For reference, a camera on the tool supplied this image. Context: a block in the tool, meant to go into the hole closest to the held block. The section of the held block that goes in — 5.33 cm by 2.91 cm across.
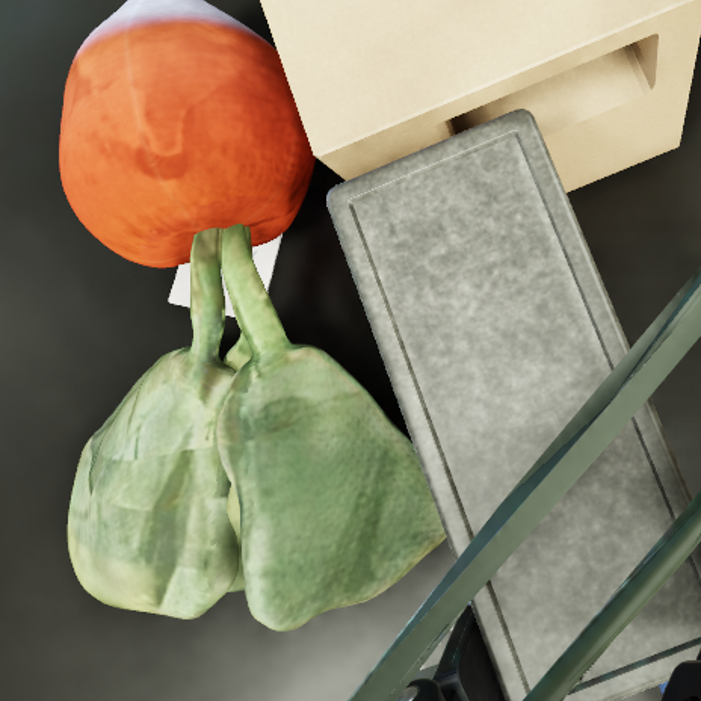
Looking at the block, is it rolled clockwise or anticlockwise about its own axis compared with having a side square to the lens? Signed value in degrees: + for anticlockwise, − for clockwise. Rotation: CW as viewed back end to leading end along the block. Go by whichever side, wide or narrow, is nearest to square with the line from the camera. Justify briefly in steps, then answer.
Across its leading end, its midline runs from (345, 204) to (533, 124)
Square to the camera, that would run from (341, 200) to (534, 129)
So it's rolled about 7° anticlockwise
Final answer: 7
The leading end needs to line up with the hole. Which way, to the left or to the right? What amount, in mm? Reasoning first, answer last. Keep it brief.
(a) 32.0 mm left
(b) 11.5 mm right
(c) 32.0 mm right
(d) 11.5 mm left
Leading end at (438, 164), hole at (553, 106)
Gap along the axis ≈ 1.6 mm
Pushed straight in, it lands at (436, 159)
Its miss has a component of 127.5 px to the left
Scale that way ≈ 3.98 px/mm
Offset = 127.5 / 3.98 = 32.0 mm
Final answer: c
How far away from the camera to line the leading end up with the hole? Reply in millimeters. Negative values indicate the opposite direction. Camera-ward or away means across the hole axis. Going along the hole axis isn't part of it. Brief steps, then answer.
Leading end at (438, 164), hole at (553, 106)
Gap along the axis ≈ 1.6 mm
Pushed straight in, it lands at (436, 159)
Its miss has a component of 5.4 px further from the camera
Scale that way ≈ 1.66 px/mm
Offset = 5.4 / 1.66 = 3.3 mm
Final answer: -3.3
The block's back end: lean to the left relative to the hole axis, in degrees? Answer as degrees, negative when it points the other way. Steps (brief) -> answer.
Leading end at (438, 164)
50 mm back along its center line: (510, 347)
If it were straight, that would be at (508, 347)
The difference has a component of 1.7 px to the right
At about 4.12 px/mm, that's 1.7 / 4.12 = 0.4 mm
Its back end leans asin(0.4 / 50) = 0° that way
Final answer: 0
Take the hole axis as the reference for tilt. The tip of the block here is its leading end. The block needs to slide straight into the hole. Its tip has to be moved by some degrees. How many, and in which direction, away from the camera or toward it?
2 degrees, away from the camera.
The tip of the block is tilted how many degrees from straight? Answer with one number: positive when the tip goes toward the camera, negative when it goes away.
+2°
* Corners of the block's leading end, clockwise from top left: (322, 188), (525, 102), (539, 143), (365, 217)
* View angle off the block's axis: 68°
